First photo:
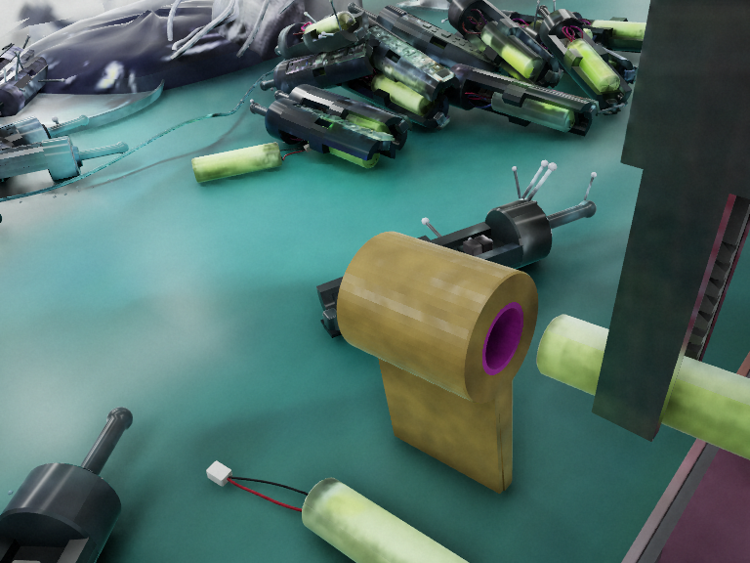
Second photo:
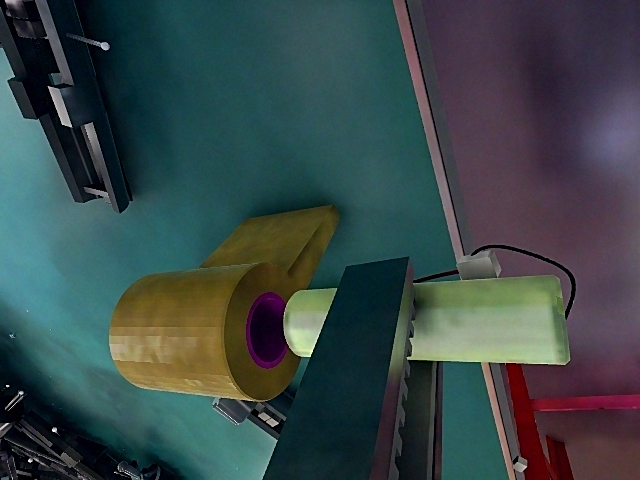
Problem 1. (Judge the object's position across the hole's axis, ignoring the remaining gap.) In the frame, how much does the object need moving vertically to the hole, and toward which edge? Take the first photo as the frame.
3.0 mm, toward the bottom edge
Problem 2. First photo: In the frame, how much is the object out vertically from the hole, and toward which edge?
3.0 mm, toward the top edge
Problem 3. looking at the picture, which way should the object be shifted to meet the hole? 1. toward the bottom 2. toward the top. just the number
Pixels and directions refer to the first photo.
1
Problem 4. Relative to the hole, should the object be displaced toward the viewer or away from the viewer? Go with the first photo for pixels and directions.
Toward the viewer
